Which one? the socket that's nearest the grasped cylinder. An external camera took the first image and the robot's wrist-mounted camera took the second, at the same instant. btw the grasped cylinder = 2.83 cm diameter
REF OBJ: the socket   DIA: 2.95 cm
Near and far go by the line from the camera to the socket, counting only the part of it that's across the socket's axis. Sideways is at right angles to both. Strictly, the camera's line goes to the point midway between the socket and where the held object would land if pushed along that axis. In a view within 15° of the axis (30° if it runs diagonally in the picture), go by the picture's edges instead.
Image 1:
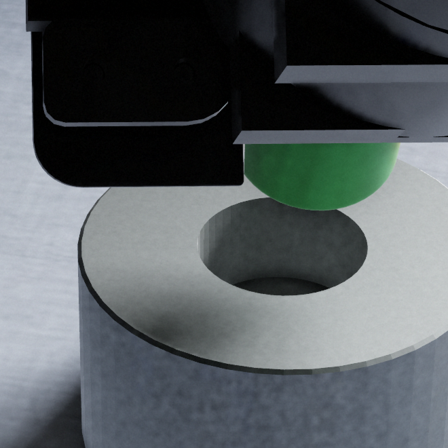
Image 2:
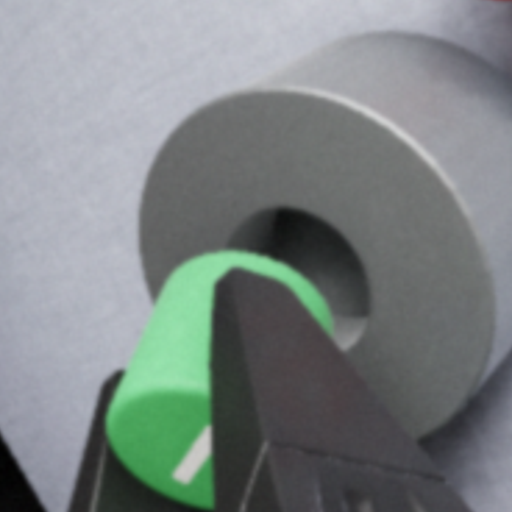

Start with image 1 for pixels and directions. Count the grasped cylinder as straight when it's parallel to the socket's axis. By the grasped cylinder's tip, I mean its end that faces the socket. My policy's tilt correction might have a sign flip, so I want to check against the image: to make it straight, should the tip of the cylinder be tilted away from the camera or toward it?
The tip should be tilted toward the camera.
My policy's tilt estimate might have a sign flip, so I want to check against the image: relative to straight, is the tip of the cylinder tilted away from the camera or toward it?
The tip is tilted away from the camera.
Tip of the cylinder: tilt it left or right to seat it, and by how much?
Right by 5°
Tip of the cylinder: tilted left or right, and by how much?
Left by 5°
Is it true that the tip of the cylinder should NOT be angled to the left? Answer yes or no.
yes
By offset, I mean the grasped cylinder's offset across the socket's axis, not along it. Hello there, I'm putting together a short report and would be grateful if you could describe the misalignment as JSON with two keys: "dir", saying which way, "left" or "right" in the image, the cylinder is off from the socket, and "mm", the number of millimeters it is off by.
{"dir": "right", "mm": 4.7}
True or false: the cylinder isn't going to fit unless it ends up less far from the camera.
True
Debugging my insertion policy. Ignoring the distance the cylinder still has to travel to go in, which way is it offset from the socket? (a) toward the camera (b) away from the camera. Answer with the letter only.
b
